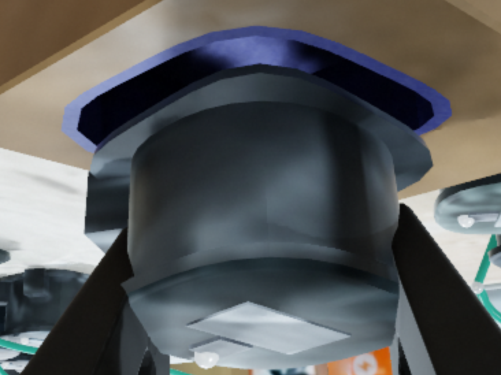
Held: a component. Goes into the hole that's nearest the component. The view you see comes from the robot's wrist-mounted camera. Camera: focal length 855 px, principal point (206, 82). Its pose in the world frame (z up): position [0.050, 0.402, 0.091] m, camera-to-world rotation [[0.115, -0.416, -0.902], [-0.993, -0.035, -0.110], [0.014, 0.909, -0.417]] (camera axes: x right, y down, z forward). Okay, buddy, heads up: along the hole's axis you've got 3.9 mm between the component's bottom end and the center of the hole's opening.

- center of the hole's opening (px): (246, 122)
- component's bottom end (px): (250, 162)
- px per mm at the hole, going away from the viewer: 3.1
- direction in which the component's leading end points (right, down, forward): [-0.01, -0.84, 0.55]
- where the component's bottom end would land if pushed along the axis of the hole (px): (249, 133)
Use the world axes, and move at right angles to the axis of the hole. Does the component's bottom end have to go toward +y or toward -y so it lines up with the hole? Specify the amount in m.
0.0011 m +y
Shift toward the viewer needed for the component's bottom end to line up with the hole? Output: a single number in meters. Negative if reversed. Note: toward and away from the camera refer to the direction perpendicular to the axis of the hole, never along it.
+0.0037
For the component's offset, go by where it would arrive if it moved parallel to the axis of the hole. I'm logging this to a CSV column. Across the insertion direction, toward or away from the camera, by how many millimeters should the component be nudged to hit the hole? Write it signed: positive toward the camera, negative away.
3.7
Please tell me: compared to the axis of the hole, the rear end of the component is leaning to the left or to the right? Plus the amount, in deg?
0 deg
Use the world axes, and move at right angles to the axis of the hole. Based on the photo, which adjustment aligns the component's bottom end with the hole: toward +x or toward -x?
+x
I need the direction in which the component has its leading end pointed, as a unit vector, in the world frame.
[-0.15, -0.02, -0.99]
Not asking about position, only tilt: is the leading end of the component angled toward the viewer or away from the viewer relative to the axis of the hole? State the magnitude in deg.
9 deg away
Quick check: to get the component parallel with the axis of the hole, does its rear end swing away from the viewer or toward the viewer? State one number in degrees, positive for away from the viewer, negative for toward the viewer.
+9
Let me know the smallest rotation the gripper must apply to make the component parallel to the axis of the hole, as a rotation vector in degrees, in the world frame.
[1, -9, 0]
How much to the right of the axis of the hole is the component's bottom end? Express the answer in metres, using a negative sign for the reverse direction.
+0.0004
